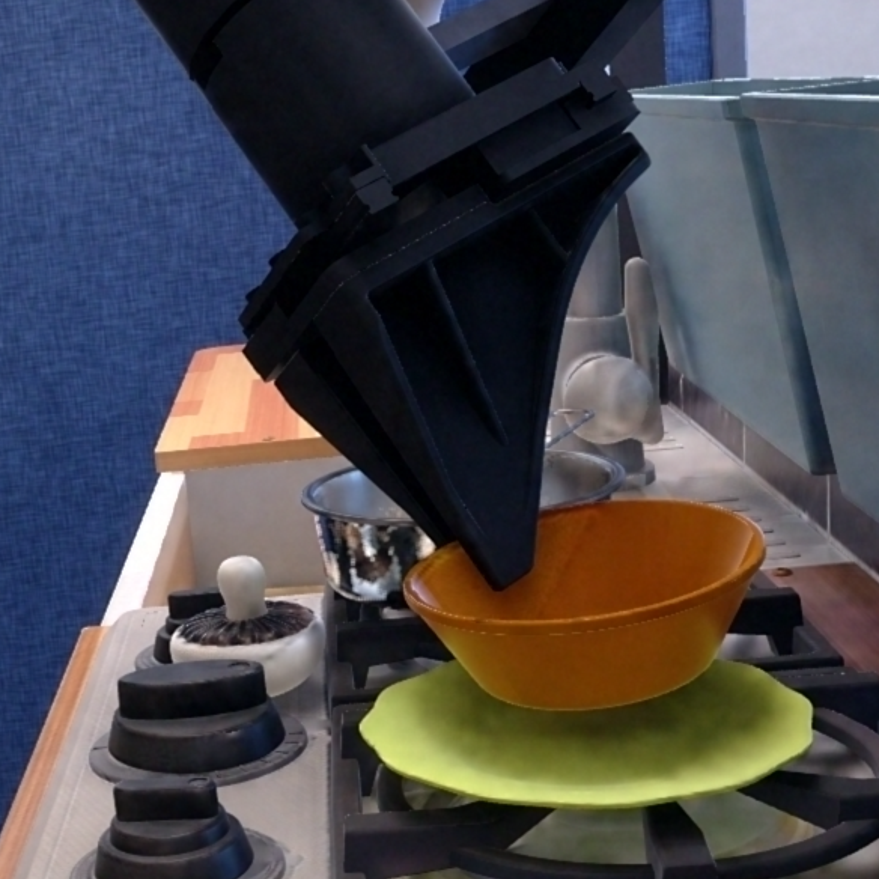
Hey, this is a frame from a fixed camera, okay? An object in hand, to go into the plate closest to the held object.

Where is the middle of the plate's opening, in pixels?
(602, 720)
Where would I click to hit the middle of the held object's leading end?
(595, 666)
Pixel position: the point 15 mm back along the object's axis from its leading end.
(587, 604)
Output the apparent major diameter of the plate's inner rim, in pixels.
373
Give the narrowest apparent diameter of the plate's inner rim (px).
129
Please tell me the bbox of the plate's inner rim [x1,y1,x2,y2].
[420, 661, 793, 791]
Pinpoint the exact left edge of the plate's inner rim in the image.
(418, 725)
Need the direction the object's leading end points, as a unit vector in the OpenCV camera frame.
[0.18, 0.95, 0.26]
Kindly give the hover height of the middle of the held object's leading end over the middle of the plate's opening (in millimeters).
6
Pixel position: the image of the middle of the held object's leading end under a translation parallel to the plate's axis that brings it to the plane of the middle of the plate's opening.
(597, 692)
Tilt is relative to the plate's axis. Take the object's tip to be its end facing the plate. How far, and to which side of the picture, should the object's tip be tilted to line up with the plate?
4° to the left
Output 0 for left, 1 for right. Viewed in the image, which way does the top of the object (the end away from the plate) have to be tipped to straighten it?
1
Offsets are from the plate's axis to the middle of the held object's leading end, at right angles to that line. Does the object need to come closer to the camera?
Yes.
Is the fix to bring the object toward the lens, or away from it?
Toward the lens, 18 mm.
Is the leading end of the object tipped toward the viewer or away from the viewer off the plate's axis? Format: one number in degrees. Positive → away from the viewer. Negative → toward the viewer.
3
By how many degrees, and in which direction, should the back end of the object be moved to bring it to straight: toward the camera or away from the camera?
3°, away from the camera
